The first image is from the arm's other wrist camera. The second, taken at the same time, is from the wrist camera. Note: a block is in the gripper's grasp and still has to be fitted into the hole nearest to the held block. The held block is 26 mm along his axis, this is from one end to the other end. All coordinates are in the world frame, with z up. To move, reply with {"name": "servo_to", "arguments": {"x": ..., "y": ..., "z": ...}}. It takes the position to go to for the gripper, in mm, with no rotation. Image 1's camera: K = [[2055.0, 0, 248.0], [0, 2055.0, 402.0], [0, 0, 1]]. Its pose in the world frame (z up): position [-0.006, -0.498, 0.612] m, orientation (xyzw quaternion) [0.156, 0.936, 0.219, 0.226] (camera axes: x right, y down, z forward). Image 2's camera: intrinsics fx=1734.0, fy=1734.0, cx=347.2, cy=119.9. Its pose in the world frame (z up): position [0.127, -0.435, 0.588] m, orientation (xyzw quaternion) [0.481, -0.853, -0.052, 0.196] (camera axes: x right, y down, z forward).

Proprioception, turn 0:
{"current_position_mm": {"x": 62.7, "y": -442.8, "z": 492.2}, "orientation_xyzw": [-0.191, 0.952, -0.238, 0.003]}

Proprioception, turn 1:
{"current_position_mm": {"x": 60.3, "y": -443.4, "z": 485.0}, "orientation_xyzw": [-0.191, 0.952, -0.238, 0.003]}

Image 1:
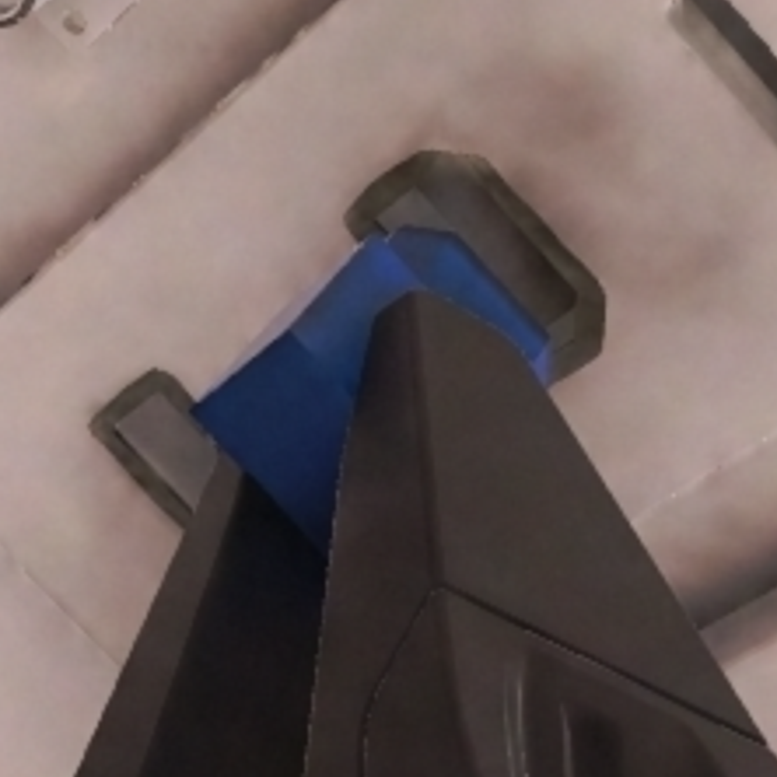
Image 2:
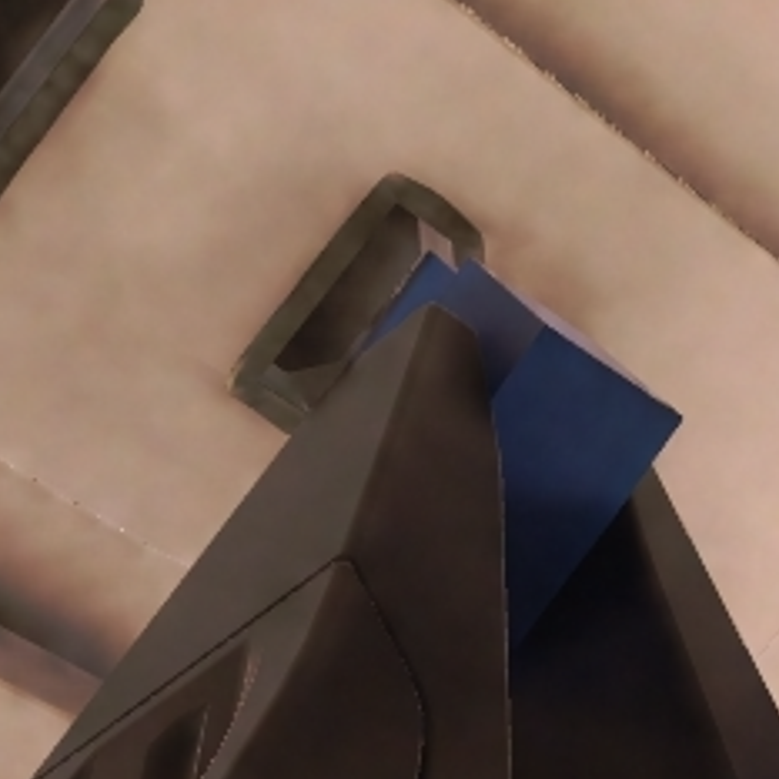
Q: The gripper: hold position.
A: {"name": "servo_to", "arguments": {"x": 60.3, "y": -443.4, "z": 485.0}}
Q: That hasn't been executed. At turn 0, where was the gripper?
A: {"x": 62.7, "y": -442.8, "z": 492.2}
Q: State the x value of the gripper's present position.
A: 60.3
